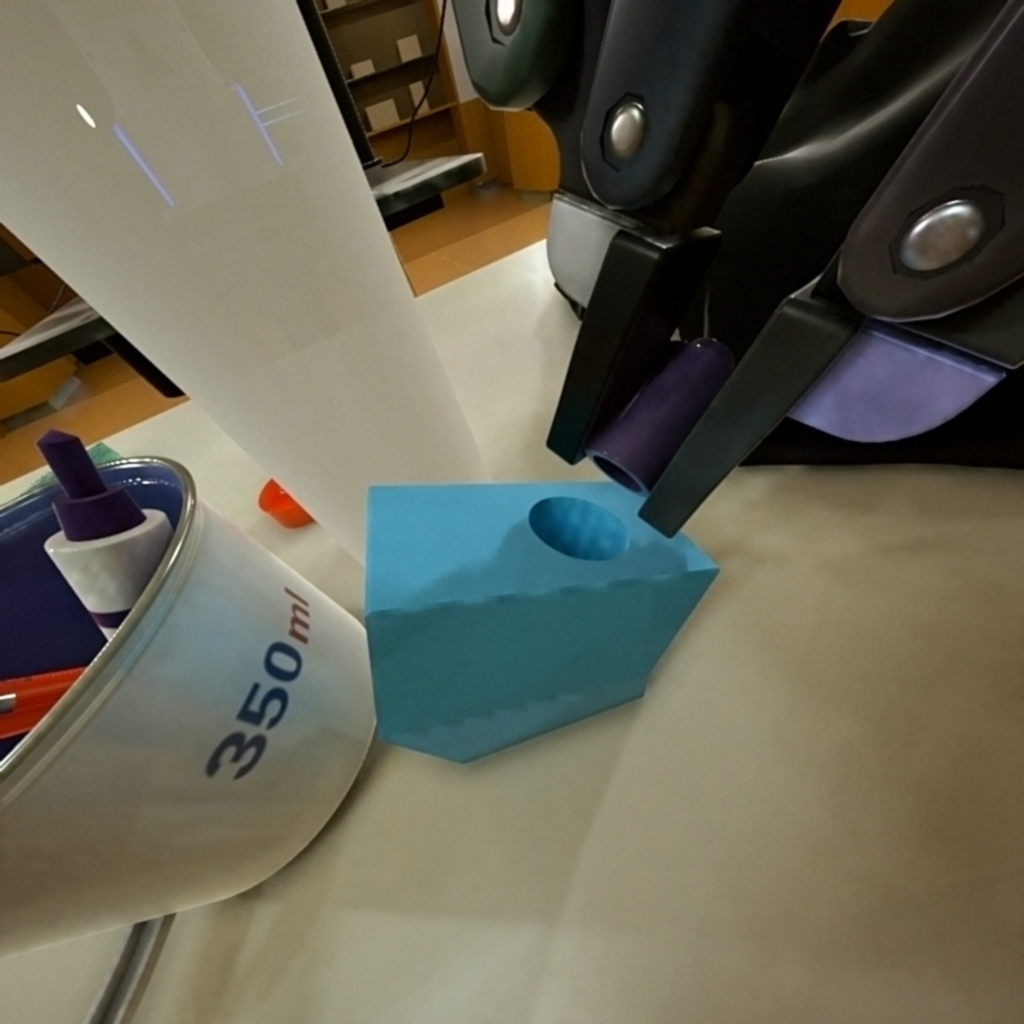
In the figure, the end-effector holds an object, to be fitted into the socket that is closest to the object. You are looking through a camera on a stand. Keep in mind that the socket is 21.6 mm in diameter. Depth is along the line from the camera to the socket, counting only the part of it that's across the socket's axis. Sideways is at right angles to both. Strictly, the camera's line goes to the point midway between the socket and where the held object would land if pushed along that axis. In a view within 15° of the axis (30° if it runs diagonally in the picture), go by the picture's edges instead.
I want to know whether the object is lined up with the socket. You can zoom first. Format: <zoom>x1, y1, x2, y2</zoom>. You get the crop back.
<zoom>460, 330, 770, 640</zoom>
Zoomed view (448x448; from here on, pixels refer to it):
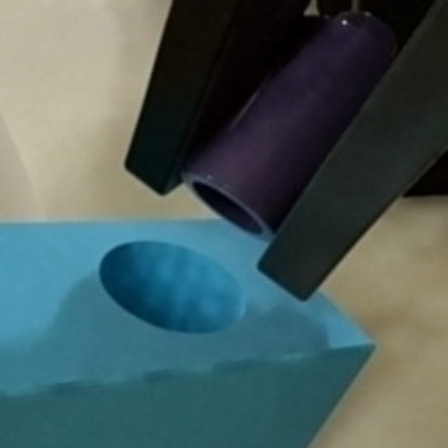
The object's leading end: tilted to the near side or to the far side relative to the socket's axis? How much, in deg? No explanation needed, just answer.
near side, 37 degrees
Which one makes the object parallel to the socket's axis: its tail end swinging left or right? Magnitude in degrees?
left, 19 degrees
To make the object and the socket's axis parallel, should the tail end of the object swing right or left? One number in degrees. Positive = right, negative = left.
-19
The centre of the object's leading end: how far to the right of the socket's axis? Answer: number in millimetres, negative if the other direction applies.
4
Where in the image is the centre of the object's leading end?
(226, 208)
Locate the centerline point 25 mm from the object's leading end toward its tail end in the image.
(348, 56)
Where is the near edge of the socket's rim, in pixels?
(154, 325)
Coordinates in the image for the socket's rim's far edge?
(185, 247)
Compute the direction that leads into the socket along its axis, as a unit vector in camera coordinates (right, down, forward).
[-0.16, 0.81, 0.57]
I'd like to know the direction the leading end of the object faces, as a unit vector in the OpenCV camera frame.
[-0.62, 0.78, 0.04]
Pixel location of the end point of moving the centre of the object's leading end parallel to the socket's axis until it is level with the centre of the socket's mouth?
(197, 286)
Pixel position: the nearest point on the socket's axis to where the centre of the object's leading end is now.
(198, 202)
